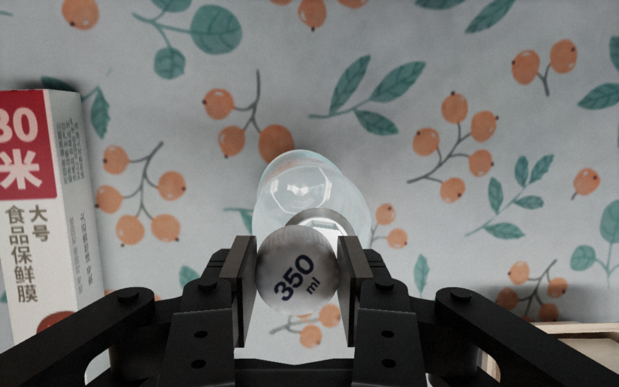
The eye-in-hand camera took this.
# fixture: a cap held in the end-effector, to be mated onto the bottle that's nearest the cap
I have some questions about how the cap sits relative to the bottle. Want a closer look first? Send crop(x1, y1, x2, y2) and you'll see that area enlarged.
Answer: crop(160, 130, 370, 340)
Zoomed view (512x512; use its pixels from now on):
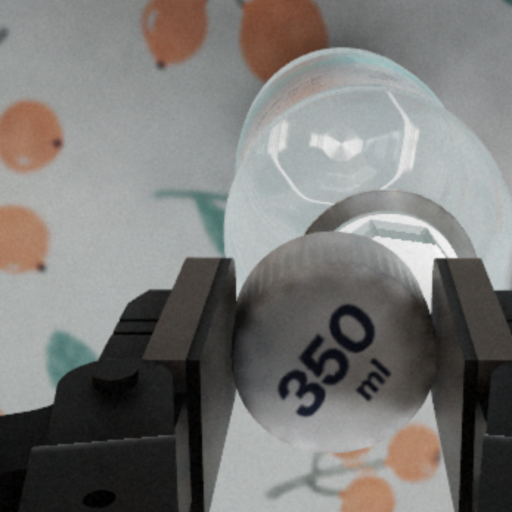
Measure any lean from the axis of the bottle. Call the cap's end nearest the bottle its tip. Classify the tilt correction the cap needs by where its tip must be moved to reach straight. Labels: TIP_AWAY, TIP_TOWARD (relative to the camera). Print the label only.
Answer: TIP_AWAY
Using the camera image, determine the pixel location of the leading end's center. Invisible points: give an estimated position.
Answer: (330, 322)
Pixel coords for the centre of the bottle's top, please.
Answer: (393, 310)
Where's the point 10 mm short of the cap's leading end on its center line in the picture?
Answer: (334, 349)
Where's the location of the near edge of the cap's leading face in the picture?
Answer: (311, 232)
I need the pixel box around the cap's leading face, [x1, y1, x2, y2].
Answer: [233, 230, 425, 409]
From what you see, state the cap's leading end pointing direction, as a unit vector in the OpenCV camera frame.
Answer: [-0.09, -0.25, 0.96]
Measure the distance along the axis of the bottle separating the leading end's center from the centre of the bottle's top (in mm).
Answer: 2
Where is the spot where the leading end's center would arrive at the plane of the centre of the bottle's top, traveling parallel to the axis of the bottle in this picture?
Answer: (330, 318)
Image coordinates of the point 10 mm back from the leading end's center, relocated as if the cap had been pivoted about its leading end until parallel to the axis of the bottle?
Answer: (333, 344)
